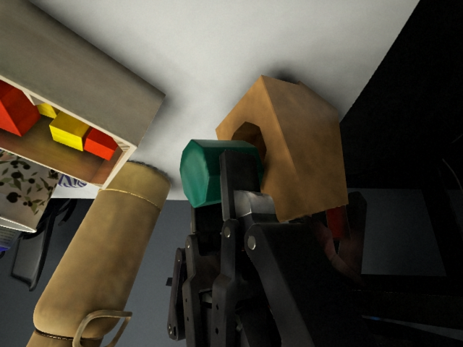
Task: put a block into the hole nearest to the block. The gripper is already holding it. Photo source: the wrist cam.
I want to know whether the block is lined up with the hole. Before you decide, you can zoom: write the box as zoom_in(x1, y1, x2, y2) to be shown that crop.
zoom_in(130, 90, 310, 270)
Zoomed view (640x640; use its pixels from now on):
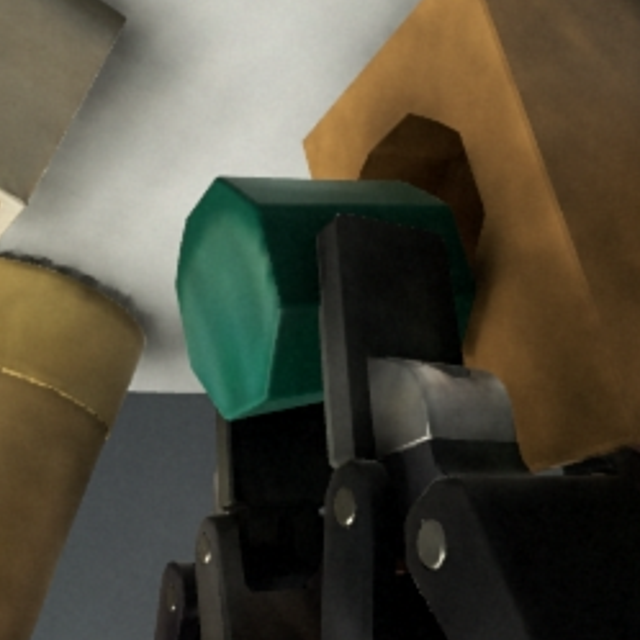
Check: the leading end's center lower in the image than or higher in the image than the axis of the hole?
Lower
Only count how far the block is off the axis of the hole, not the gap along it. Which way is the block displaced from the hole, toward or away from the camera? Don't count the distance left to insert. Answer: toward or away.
toward
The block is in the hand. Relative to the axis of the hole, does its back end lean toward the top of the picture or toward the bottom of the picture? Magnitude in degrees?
1° down
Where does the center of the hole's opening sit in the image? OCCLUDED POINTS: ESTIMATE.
[409, 218]
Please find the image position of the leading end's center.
[407, 286]
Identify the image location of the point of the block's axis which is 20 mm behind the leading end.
[321, 292]
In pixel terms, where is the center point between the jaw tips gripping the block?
[319, 274]
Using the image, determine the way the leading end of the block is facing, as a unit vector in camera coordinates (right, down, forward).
[0.82, -0.06, 0.57]
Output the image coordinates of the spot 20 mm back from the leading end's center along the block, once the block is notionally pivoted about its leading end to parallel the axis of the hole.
[321, 290]
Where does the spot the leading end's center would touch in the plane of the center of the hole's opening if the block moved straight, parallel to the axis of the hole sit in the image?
[420, 285]
